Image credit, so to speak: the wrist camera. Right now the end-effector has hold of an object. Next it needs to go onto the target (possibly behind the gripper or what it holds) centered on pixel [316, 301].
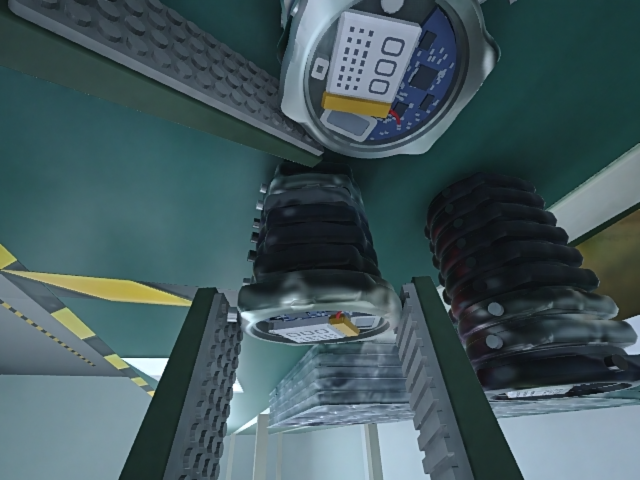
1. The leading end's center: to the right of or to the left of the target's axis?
Right
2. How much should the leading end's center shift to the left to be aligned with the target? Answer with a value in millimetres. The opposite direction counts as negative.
1
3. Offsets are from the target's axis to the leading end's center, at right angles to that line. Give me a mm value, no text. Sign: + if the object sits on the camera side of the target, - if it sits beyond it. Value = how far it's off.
14
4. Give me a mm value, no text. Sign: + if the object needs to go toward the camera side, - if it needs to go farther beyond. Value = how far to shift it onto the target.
-14
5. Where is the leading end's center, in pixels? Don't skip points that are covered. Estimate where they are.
(319, 297)
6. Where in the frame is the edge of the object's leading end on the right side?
(392, 294)
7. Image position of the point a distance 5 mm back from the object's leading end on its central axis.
(319, 314)
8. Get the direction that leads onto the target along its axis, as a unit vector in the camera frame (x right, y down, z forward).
[-0.03, -0.83, 0.56]
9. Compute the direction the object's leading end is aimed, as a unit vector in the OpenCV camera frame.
[-0.04, -0.87, 0.50]
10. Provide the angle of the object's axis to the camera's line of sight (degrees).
71 degrees
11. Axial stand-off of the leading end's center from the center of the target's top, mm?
5 mm
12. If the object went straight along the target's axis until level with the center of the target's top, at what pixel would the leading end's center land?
(318, 283)
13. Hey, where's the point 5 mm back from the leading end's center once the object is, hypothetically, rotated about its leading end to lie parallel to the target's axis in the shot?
(319, 313)
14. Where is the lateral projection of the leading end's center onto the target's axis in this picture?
(316, 314)
